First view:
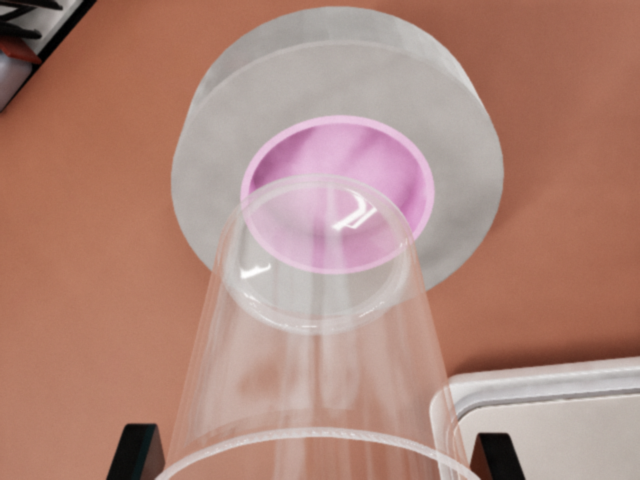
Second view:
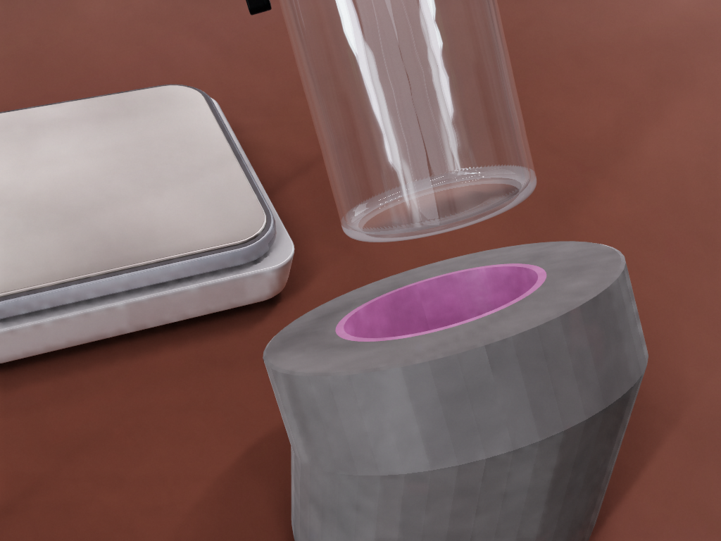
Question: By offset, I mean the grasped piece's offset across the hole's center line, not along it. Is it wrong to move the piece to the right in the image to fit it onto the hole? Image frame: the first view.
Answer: No

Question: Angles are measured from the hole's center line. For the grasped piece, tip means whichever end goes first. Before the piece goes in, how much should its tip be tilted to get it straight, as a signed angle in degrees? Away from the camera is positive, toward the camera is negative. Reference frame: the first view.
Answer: -5°
